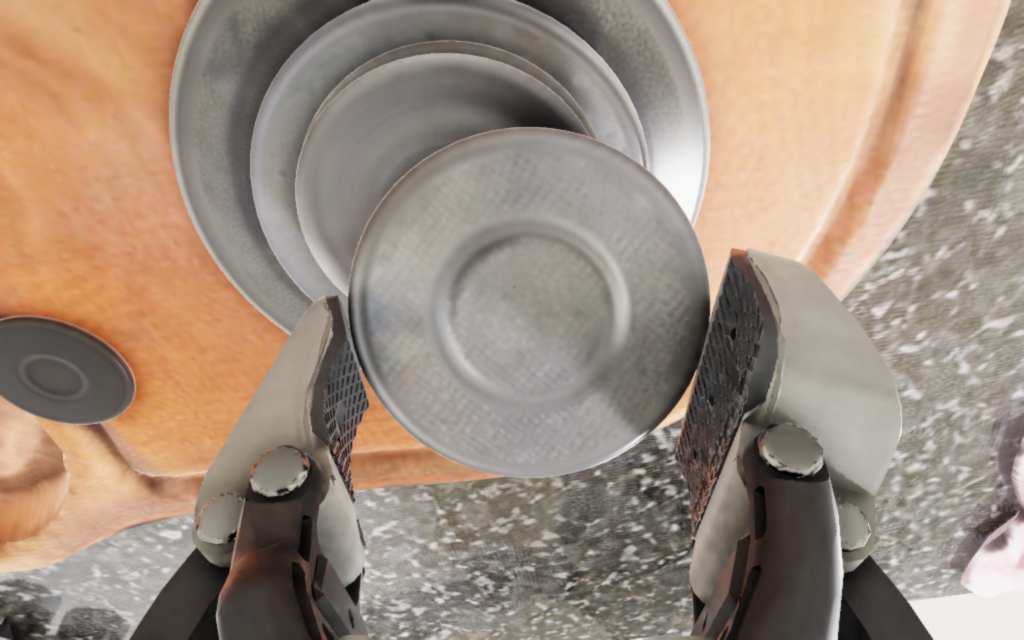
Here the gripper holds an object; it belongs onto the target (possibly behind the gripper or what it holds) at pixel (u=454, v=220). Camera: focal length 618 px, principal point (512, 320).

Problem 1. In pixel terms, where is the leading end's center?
(527, 314)

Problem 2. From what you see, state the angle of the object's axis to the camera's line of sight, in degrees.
15°

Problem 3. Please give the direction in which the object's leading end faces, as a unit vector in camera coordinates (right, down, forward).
[0.03, -0.28, 0.96]

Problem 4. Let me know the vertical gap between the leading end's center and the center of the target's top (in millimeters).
30.7 mm

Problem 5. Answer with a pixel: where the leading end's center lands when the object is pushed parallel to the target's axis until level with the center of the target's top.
(519, 239)

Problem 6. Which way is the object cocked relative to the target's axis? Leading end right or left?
right

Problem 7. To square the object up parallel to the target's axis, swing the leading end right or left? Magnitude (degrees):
left, 4°

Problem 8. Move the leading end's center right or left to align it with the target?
left

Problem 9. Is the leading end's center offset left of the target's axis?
no

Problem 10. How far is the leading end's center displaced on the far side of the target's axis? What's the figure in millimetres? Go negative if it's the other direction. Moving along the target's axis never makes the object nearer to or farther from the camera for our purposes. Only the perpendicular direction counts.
5.9

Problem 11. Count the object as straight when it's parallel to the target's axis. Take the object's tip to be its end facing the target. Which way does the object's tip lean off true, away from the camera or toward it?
Away

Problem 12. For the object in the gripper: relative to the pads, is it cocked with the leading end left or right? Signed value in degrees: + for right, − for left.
0
